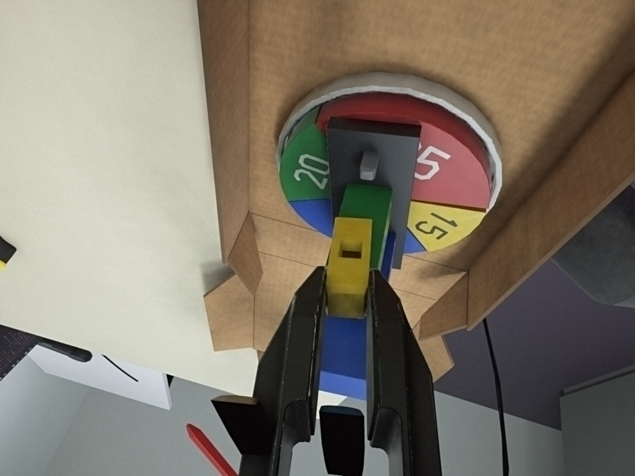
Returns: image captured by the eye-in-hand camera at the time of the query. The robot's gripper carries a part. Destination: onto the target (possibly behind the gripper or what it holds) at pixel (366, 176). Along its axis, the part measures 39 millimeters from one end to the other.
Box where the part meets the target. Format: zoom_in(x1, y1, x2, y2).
zoom_in(240, 130, 440, 330)
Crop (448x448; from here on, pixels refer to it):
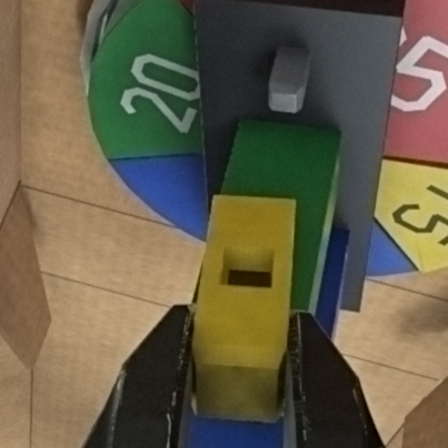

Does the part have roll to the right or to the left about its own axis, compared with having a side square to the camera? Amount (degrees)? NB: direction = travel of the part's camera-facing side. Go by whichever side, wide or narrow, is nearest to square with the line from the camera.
3° left

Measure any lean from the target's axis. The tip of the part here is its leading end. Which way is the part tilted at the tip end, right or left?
Left

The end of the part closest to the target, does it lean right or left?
It leans left.

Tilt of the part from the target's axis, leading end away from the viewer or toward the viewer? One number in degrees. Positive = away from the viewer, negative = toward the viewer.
15

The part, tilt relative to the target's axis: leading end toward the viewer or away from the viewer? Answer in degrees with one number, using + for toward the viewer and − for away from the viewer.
-15

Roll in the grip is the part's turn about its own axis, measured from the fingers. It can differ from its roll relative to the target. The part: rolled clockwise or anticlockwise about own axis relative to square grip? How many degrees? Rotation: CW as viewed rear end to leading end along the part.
1° anticlockwise

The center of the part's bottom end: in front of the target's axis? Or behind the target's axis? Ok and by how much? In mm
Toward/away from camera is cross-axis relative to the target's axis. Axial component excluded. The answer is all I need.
1 mm in front

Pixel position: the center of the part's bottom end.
(253, 227)

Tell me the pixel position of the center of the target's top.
(283, 103)

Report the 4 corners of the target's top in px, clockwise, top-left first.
(268, 90), (298, 94), (298, 115), (268, 111)

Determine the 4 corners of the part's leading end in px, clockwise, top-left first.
(213, 193), (295, 198), (291, 260), (213, 255)

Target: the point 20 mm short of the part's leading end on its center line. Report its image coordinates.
(245, 306)

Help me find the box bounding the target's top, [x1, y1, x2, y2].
[268, 90, 298, 115]

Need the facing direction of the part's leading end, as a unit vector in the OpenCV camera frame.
[0.12, -0.64, 0.76]

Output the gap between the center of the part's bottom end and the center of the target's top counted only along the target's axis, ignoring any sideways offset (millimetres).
31

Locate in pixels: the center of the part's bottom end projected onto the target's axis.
(253, 229)

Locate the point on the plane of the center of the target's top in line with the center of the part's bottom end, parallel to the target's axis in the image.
(283, 101)
